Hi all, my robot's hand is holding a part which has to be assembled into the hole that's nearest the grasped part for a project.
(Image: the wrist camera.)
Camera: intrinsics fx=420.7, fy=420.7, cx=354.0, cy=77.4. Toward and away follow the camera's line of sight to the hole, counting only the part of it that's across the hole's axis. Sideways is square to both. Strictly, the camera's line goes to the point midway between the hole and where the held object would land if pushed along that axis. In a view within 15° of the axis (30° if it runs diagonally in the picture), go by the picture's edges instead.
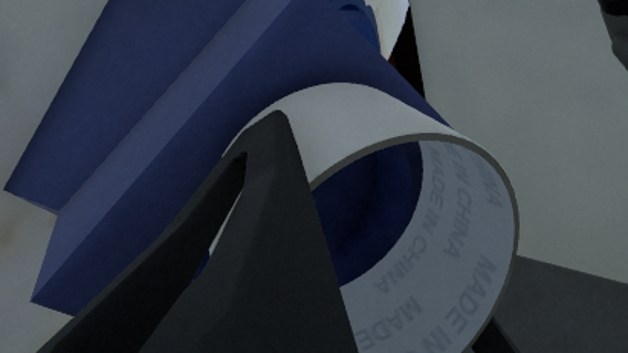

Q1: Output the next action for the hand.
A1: Move the part 9.1 mm left and 6.4 mm away from the camera. Then slide it straight in.
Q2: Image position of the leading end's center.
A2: [329, 197]
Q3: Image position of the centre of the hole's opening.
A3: [314, 222]
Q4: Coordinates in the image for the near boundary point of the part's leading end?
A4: [263, 109]
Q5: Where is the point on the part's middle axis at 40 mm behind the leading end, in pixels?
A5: [387, 272]
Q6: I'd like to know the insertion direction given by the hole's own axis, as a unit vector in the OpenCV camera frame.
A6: [-0.45, -0.22, 0.87]
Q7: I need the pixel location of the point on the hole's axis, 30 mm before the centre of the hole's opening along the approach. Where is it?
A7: [352, 275]
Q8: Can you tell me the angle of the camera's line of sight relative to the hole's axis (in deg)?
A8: 38°
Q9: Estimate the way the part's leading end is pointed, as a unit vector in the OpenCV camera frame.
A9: [-0.42, -0.23, 0.87]
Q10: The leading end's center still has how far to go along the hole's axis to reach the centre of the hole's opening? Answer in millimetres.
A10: 3.5 mm
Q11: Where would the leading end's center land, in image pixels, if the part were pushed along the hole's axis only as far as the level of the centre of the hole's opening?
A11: [325, 192]
